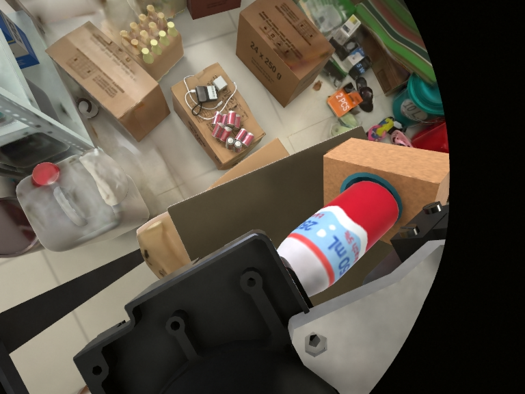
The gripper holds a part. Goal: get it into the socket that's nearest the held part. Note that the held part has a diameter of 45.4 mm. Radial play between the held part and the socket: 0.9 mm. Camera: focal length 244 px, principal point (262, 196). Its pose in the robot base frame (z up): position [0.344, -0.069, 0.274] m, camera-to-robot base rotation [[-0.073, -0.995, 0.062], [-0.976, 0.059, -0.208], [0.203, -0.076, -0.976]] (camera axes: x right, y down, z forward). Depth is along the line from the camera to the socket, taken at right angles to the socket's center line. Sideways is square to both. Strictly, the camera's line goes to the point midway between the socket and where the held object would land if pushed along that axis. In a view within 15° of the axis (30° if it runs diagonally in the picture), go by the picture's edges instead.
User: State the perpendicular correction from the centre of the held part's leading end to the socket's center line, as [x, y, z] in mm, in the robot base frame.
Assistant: [0.5, 2.5, -5.6]

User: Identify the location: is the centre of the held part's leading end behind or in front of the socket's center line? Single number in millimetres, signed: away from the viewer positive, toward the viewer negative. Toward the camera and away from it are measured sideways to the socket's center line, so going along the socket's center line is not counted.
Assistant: -4.7

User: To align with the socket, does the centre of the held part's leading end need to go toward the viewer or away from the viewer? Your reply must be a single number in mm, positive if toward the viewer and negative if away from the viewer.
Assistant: -4.7

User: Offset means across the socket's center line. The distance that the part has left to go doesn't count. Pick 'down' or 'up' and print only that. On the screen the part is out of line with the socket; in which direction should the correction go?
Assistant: up

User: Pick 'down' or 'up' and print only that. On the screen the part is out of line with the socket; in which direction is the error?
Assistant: down

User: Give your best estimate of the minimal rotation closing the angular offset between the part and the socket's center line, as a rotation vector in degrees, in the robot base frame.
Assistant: [6, 3, 0]

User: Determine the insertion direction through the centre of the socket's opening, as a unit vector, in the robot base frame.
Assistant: [0.44, -0.84, -0.33]

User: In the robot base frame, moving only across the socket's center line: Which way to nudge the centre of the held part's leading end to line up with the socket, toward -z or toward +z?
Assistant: -z

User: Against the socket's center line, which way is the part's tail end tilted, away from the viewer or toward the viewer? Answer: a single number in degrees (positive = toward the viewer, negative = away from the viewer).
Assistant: -6

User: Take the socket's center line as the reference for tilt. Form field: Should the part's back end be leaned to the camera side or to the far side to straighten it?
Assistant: The back end should be leaned 6° to the camera side.

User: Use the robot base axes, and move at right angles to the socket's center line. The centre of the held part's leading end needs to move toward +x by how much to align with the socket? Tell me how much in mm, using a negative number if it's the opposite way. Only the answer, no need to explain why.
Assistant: +0.5

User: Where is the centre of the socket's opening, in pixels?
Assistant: (368, 201)

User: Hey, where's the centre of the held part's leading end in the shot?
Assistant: (373, 202)

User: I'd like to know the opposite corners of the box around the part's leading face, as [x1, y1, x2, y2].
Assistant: [351, 180, 399, 224]

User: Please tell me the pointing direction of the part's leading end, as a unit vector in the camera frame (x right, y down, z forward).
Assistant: [0.76, -0.49, 0.42]

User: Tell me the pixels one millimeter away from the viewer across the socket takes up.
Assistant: 0.9

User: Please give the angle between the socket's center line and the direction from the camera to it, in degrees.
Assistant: 41 degrees

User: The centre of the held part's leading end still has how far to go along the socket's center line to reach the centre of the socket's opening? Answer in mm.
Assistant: 2.5 mm

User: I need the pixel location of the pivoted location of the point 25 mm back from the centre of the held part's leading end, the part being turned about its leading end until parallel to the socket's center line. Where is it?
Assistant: (358, 217)

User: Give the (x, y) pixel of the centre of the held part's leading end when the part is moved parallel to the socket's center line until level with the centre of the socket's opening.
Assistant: (375, 201)
